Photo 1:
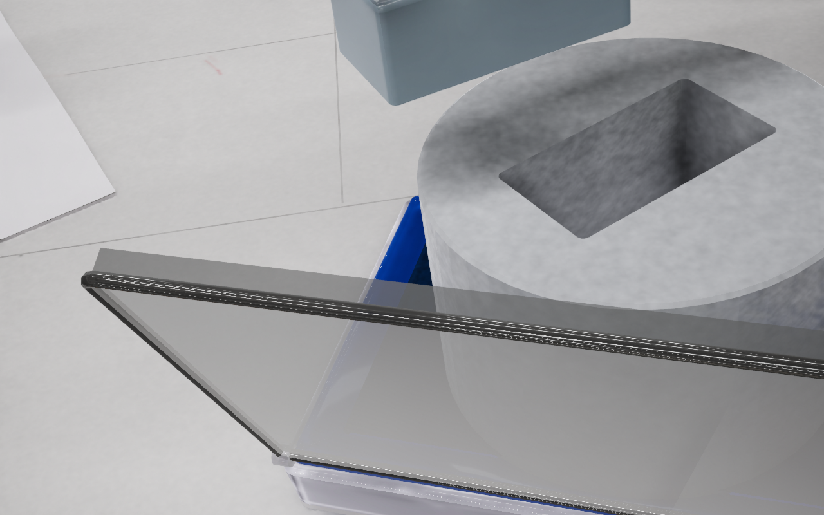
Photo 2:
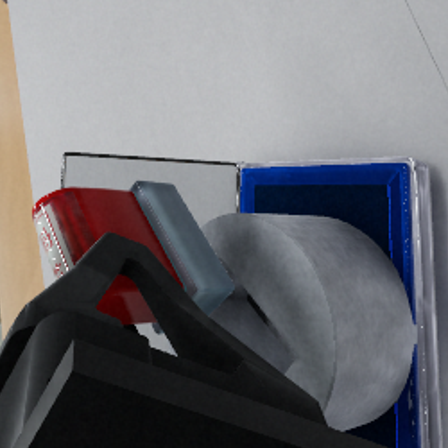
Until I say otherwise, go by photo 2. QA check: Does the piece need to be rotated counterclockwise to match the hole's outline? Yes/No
Yes

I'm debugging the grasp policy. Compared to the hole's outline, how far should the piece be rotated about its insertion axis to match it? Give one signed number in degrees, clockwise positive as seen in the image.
-8.5°

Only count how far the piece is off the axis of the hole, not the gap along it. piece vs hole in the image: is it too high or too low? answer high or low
high

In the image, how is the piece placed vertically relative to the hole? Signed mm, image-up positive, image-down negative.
+25.8 mm

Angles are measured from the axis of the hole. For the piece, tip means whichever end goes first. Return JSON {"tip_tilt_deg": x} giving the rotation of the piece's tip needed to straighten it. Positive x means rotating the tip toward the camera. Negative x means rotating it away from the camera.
{"tip_tilt_deg": 2.7}

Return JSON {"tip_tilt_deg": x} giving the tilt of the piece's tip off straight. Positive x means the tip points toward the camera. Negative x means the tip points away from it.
{"tip_tilt_deg": -2.7}

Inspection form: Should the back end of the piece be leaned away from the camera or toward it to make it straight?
The back end should be leaned 2.7° away from the camera.
